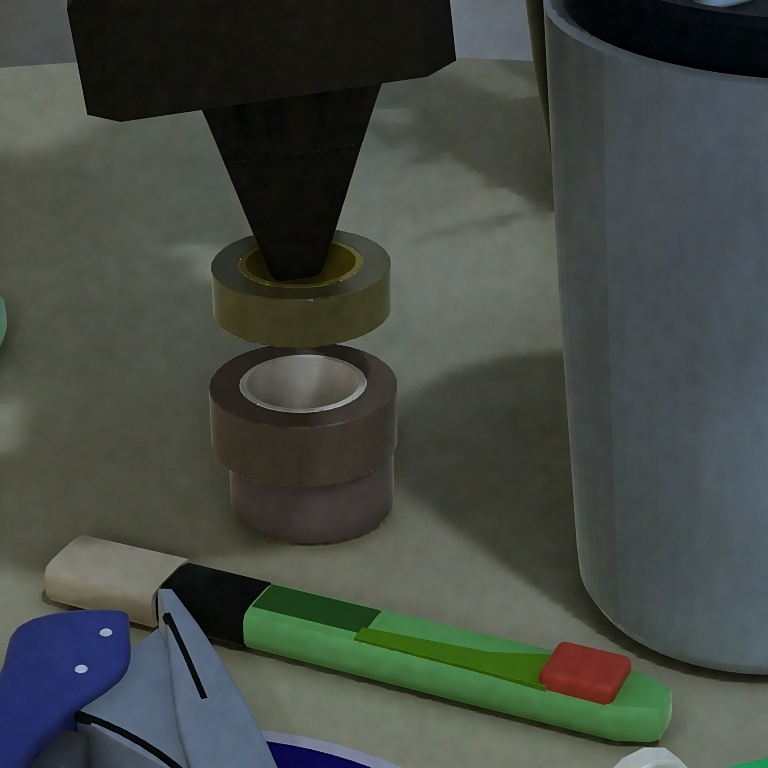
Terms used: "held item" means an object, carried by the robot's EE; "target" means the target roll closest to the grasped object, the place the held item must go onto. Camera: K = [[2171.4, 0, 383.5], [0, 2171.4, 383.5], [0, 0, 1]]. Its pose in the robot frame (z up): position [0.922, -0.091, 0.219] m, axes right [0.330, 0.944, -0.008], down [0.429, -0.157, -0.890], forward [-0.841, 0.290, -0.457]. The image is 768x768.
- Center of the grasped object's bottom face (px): (302, 309)
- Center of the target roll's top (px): (302, 382)
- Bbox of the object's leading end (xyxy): [214, 273, 391, 348]
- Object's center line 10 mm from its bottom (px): (301, 266)
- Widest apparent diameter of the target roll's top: 188 px
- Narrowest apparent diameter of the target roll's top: 86 px
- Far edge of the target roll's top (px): (301, 340)
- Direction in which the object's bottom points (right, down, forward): [0.02, 0.89, 0.45]
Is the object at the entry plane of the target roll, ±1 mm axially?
No
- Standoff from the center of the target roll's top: 19.3 mm
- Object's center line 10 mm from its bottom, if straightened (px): (301, 266)
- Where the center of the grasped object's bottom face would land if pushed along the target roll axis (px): (304, 390)
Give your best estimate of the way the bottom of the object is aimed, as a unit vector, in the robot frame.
[0.01, 0.01, -1.00]
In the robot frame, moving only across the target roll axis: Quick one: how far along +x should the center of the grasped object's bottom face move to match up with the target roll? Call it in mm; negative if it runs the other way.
-3.7
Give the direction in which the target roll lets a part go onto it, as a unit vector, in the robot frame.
[0.00, 0.00, -1.00]
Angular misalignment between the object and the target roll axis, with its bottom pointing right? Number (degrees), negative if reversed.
0
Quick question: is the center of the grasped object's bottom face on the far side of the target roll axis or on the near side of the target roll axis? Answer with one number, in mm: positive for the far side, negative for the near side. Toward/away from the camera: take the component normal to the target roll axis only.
-3.7
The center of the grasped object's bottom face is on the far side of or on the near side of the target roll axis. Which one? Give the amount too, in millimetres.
3.7 mm to the near side
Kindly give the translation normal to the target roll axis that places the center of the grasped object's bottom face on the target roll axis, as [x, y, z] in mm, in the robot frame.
[-3.7, 0.7, 0.0]
